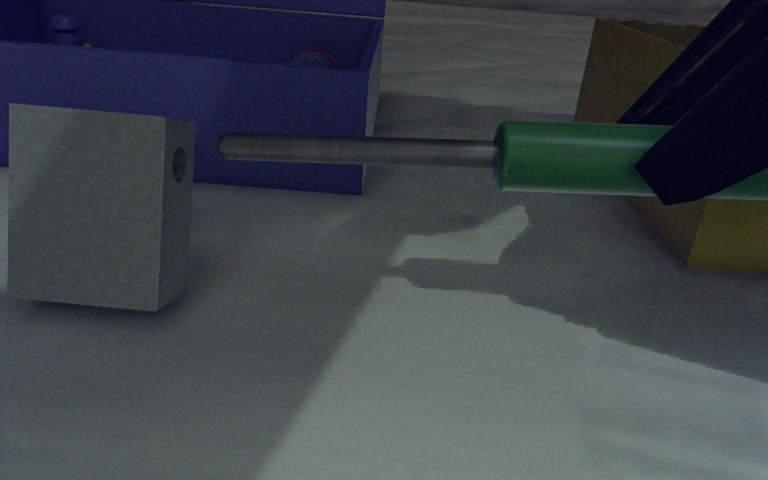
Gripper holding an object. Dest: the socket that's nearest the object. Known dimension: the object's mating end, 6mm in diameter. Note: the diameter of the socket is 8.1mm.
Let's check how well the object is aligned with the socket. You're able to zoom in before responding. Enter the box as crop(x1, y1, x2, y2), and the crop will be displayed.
crop(130, 0, 390, 260)
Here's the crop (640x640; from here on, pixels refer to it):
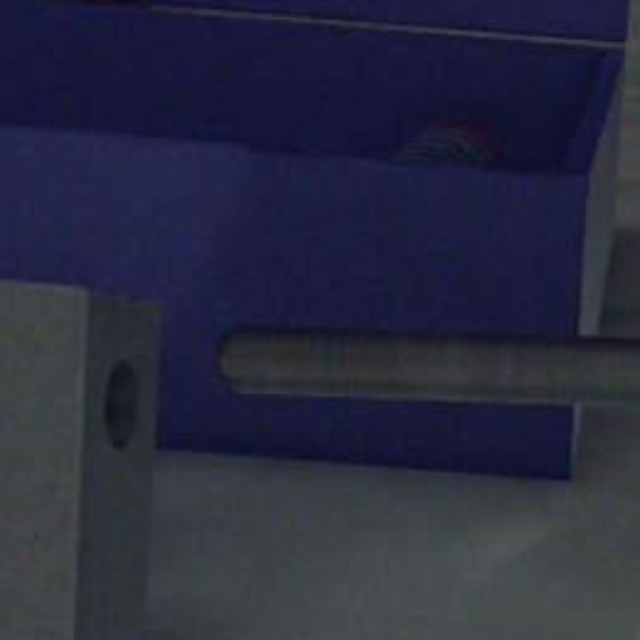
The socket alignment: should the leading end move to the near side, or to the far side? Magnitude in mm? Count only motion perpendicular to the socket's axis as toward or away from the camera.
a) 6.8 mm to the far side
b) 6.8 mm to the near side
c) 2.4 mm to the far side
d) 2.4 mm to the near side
c
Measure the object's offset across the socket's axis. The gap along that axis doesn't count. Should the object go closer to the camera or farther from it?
Farther
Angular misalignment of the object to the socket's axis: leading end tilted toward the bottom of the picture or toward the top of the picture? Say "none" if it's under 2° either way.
down
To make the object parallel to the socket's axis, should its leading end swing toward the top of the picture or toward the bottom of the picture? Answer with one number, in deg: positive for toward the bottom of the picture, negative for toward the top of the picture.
-3
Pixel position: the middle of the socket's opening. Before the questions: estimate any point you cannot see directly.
(121, 404)
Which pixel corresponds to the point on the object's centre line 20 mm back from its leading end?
(444, 365)
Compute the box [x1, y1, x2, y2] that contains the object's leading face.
[209, 326, 228, 388]
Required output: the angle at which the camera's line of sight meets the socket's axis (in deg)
69
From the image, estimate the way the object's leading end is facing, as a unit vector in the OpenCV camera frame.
[-1.00, -0.04, 0.03]
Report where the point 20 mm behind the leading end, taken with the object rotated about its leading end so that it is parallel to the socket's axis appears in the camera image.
(443, 377)
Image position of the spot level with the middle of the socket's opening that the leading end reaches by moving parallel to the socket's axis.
(114, 348)
